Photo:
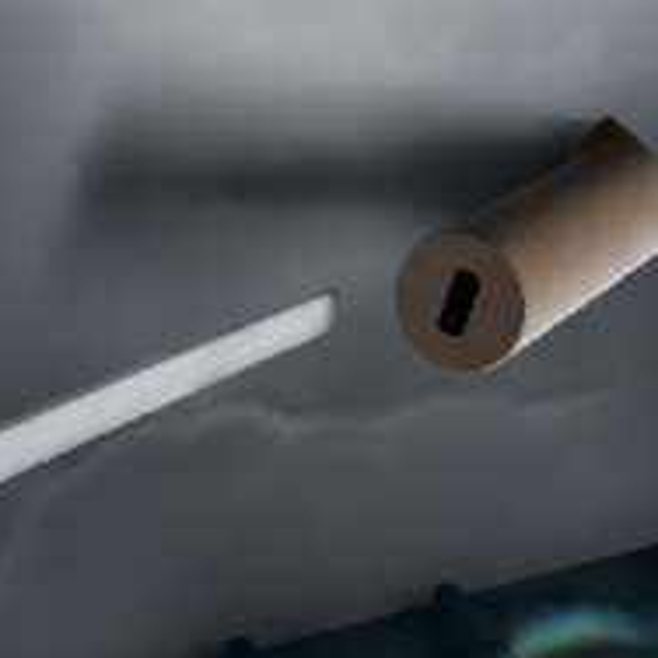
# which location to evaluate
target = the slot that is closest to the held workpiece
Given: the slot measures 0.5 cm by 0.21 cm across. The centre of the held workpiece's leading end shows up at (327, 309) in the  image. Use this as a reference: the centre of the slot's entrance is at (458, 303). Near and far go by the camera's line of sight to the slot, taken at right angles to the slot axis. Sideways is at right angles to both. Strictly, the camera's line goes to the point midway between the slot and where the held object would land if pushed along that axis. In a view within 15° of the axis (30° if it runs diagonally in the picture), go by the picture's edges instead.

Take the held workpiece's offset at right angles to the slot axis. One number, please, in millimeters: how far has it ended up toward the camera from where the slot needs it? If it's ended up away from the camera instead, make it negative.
-8.8 mm
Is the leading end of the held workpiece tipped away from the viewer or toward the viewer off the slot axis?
Away
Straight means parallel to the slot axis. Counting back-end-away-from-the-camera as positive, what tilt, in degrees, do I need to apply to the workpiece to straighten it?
4 degrees
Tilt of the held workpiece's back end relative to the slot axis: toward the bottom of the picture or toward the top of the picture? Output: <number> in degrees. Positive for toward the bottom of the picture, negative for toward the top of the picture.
-1
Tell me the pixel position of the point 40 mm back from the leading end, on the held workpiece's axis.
(38, 452)
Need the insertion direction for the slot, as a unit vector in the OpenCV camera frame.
[0.44, -0.30, 0.85]
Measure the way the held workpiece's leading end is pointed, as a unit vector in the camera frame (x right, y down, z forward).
[0.40, -0.25, 0.88]
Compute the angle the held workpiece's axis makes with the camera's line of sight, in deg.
27 degrees
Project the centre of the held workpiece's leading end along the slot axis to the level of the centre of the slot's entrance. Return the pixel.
(335, 305)
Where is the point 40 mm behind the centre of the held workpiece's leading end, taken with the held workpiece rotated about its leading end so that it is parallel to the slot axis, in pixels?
(12, 482)
